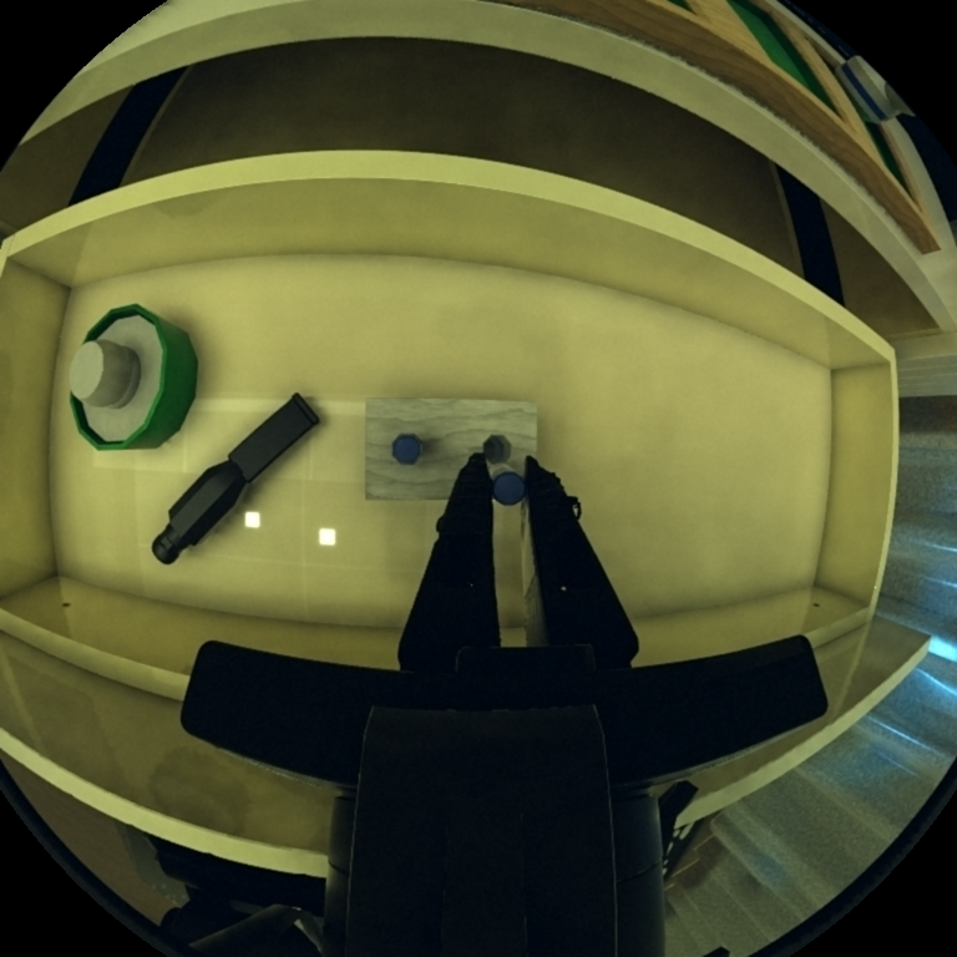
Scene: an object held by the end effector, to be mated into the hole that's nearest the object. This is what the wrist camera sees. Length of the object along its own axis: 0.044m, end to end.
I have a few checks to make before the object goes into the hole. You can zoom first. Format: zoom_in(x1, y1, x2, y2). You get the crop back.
zoom_in(450, 380, 590, 520)
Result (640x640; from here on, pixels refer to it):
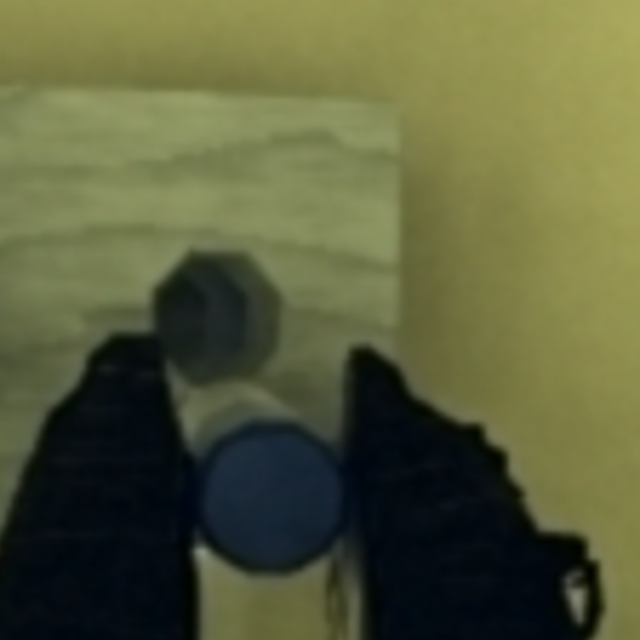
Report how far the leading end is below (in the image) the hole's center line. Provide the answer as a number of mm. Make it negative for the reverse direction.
+9
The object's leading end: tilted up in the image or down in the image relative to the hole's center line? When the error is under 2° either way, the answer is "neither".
neither
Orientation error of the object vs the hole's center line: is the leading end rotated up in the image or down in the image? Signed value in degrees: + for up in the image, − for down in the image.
0
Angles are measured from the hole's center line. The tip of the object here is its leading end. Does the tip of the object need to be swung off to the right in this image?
No.
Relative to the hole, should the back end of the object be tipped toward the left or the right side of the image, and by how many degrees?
Toward the right side, 10 degrees
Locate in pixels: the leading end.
(230, 437)
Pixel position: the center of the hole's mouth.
(218, 319)
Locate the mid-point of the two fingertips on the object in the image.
(255, 447)
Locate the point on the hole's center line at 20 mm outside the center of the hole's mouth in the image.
(282, 321)
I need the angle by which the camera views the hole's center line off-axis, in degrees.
13°
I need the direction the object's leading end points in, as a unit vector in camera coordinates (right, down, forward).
[0.00, -0.08, 1.00]
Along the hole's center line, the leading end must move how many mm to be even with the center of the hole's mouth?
Unclear when looking along the axis: roughly 0 to 14 mm. A look from the side would settle it.
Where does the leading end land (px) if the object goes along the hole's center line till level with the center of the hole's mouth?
(226, 436)
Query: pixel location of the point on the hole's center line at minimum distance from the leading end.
(221, 319)
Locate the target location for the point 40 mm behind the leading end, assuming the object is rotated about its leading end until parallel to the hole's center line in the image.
(388, 485)
